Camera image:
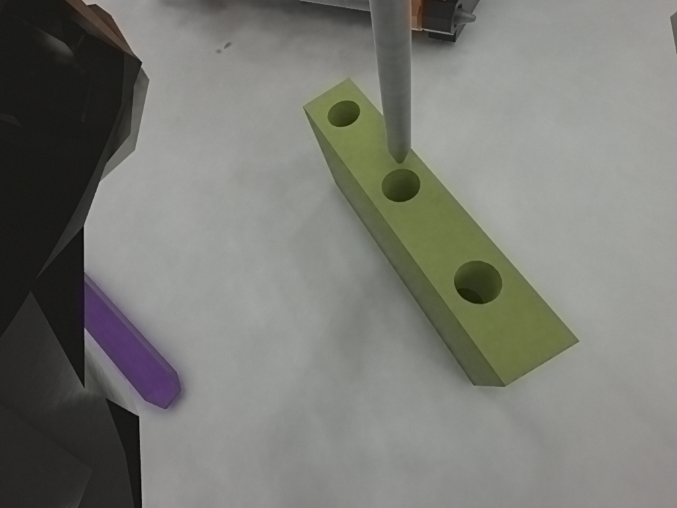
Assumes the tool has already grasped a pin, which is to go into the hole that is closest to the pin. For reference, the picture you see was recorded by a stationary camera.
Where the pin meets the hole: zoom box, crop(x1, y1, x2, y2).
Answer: crop(310, 60, 510, 260)
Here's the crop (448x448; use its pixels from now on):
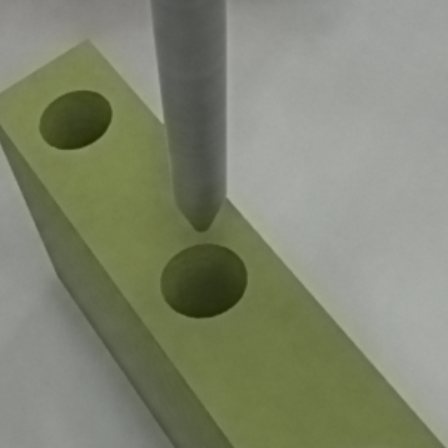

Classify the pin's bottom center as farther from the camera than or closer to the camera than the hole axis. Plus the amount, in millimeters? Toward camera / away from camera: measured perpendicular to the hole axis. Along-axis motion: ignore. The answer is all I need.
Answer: Farther, 6.7 mm

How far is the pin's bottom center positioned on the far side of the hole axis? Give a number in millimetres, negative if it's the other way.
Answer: 6.7

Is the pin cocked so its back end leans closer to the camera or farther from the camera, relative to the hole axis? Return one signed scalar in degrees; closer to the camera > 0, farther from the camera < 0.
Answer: 5

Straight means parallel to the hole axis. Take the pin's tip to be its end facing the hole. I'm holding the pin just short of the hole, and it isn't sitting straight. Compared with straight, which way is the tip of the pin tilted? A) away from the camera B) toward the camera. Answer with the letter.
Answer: A

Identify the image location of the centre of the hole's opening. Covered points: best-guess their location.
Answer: (203, 280)

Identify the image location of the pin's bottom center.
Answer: (201, 225)

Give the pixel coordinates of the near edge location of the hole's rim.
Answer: (207, 318)

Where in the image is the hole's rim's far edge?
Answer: (199, 244)

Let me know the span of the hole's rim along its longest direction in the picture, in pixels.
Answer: 88 px

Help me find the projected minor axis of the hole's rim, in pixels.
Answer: 74 px

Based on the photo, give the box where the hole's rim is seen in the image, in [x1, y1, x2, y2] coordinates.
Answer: [160, 244, 247, 318]

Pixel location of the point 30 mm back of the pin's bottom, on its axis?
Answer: (190, 35)

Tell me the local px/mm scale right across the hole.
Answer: 8.5

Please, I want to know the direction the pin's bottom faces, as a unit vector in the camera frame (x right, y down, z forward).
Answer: [0.21, 0.26, 0.94]

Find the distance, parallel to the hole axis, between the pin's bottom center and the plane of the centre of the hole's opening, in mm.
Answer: 1.6 mm

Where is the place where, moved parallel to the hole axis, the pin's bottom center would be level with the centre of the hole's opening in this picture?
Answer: (202, 233)

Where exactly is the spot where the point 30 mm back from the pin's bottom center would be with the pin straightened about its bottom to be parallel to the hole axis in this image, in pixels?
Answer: (180, 11)
